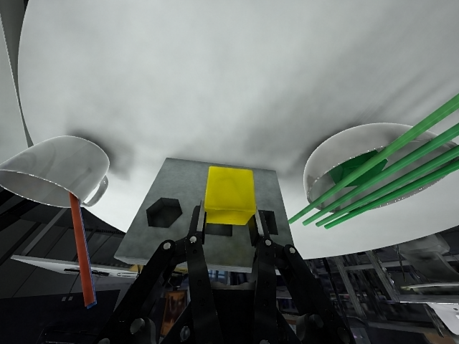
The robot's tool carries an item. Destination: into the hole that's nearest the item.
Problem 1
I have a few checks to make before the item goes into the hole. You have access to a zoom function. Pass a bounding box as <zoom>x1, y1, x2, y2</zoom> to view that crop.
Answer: <zoom>170, 180, 270, 280</zoom>
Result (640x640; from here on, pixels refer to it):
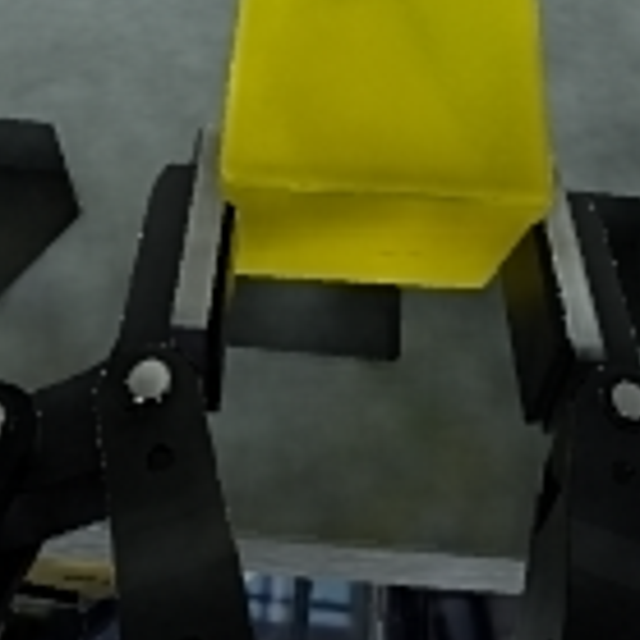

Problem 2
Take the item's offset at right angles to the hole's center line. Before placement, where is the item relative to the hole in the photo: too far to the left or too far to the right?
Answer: It's too far to the right.

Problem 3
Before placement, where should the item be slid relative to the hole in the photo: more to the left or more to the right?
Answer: It should be slid more to the left.

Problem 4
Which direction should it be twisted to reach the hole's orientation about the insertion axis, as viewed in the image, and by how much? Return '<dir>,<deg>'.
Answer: clockwise,2.1

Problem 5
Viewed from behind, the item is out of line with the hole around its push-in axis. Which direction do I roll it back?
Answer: Clockwise

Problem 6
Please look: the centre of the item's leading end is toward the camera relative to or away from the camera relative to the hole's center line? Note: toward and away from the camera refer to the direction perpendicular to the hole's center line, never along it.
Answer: Away

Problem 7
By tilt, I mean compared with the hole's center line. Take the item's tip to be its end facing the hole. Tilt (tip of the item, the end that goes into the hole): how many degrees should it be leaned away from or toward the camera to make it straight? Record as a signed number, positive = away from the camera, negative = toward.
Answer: -7.1°

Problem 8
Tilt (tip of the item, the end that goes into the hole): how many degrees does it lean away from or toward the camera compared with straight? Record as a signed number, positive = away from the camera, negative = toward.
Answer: 7.1°

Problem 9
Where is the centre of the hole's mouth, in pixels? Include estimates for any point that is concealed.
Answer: (291, 234)

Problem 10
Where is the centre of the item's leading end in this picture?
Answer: (359, 159)

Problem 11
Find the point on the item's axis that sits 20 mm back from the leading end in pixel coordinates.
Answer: (370, 118)

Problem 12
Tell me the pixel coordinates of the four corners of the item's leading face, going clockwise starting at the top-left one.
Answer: (251, 44), (473, 61), (482, 290), (222, 276)

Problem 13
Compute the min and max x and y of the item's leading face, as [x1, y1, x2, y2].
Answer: [222, 44, 482, 290]

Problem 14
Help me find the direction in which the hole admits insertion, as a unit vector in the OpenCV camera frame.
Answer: [-0.12, 0.67, 0.73]

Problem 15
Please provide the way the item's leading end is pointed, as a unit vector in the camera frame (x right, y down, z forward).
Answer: [-0.12, 0.57, 0.81]

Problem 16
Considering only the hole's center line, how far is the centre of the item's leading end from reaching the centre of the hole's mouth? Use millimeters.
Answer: 30.0 mm

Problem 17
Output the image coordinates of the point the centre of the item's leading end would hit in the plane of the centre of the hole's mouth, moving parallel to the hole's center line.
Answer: (345, 223)

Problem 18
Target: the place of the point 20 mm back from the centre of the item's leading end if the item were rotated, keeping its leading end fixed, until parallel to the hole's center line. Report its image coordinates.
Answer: (370, 107)
